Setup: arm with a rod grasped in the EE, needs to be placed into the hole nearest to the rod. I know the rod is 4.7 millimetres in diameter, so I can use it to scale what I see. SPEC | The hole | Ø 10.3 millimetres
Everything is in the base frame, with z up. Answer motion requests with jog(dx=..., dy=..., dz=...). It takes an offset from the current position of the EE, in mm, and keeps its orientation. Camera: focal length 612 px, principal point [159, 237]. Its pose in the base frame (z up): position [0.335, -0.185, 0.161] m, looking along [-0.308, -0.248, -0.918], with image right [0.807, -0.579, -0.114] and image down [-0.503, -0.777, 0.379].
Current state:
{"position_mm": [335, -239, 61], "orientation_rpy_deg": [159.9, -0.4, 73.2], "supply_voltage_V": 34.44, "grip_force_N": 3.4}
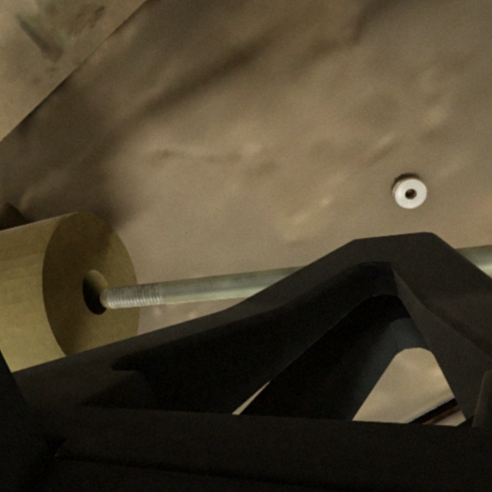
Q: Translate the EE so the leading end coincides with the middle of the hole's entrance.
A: jog(dx=-3, dy=1, dz=-5)
